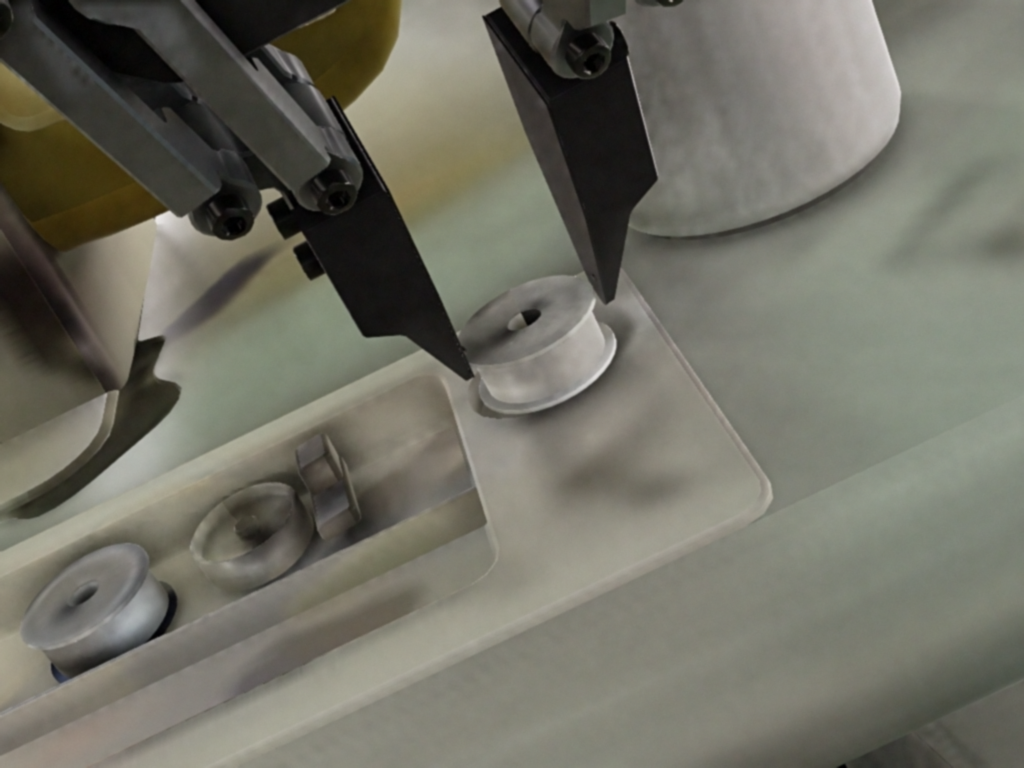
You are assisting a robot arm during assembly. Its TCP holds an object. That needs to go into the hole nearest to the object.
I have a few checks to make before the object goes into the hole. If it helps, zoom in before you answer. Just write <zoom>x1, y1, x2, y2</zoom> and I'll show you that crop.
<zoom>410, 180, 690, 460</zoom>
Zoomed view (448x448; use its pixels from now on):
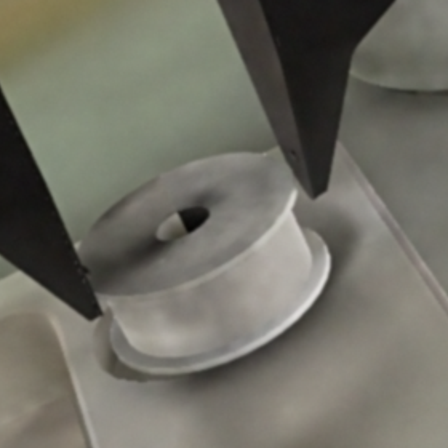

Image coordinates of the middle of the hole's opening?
[203, 302]

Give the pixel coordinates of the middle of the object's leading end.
[221, 300]

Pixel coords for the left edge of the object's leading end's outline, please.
[115, 352]

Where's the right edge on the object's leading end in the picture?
[326, 248]

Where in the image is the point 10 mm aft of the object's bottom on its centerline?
[184, 227]

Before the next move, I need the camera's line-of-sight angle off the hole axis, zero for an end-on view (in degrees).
61°

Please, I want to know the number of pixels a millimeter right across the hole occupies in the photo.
9.0

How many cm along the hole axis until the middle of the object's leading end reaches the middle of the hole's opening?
0.2 cm

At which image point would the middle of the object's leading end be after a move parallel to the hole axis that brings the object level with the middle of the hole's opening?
[227, 313]

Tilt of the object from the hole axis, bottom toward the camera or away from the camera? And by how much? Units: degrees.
0°

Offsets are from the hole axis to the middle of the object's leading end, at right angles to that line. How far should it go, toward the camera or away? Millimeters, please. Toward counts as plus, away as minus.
-4 mm

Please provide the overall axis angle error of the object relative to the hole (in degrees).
1°
